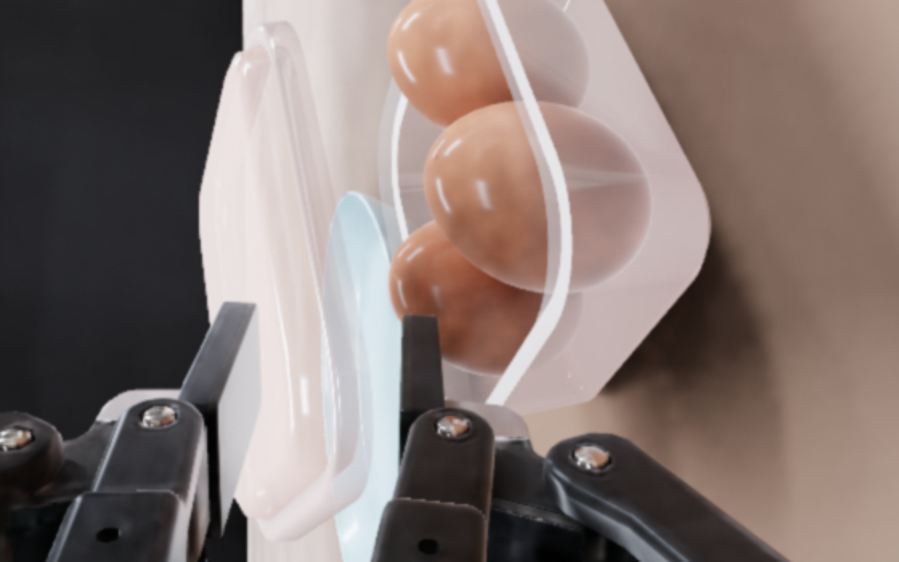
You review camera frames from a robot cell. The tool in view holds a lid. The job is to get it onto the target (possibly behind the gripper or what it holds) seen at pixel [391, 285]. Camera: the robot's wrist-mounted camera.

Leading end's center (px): [283, 284]
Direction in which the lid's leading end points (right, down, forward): [0.94, -0.03, 0.34]
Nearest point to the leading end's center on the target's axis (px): [284, 291]
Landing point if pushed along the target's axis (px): [390, 278]
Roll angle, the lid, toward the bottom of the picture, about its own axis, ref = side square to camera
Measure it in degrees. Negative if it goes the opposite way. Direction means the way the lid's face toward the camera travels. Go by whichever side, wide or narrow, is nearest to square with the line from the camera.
-20
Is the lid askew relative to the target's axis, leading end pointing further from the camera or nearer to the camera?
Further
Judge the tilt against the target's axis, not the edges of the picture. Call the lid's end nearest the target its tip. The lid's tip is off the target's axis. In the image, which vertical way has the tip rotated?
Up
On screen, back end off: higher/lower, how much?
Lower, 3°
